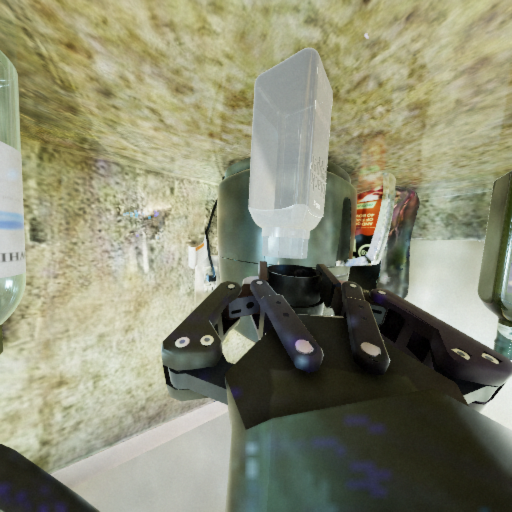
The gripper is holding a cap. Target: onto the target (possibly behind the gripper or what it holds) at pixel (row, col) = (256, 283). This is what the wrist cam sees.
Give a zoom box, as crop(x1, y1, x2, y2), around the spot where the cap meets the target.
crop(230, 190, 360, 320)
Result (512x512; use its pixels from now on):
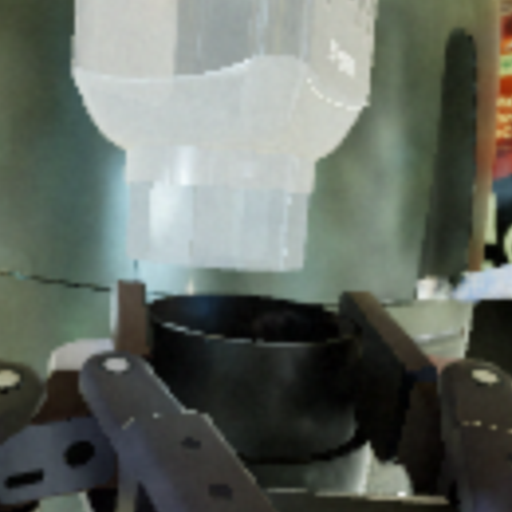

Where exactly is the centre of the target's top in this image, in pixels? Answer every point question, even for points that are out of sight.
(212, 261)

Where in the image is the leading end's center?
(249, 313)

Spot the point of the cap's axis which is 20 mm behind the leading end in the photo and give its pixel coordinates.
(243, 402)

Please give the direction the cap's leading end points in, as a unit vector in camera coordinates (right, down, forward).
[0.04, -0.99, -0.15]

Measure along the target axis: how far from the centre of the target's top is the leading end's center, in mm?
10 mm

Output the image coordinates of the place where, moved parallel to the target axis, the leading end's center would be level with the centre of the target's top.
(252, 267)

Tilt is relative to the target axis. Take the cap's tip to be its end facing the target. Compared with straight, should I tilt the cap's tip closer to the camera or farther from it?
Farther from the camera.
